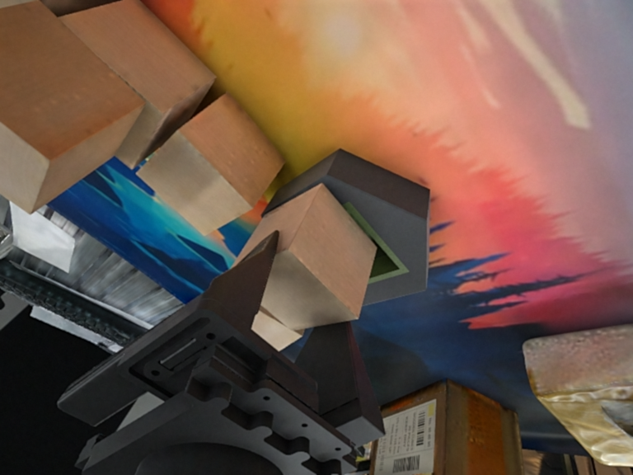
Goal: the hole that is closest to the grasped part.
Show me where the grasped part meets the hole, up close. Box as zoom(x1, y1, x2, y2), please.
zoom(210, 70, 460, 320)
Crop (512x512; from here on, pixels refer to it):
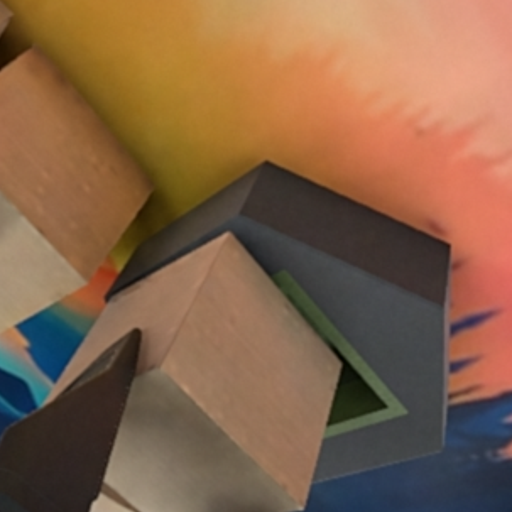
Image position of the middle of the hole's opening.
(273, 375)
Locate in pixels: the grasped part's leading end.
(224, 328)
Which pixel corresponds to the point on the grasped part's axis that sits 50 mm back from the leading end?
(173, 442)
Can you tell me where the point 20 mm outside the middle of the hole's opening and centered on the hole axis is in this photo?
(259, 417)
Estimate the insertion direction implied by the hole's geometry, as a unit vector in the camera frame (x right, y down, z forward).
[0.30, -0.67, 0.68]
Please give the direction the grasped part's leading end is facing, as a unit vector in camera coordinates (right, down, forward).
[0.31, -0.68, 0.67]
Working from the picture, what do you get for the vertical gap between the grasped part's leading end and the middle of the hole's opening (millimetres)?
2 mm
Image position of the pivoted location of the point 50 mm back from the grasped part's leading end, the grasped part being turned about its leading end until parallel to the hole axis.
(174, 441)
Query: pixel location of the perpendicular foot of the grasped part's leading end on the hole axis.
(271, 380)
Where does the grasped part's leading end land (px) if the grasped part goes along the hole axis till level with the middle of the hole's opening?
(226, 324)
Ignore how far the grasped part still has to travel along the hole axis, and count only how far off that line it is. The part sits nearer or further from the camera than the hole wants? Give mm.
Nearer, 16 mm.
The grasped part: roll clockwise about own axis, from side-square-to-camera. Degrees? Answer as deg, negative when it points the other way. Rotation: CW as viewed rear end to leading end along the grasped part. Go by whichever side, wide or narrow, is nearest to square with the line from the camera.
32
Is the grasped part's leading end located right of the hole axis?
No
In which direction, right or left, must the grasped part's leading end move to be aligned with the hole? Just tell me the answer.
Right
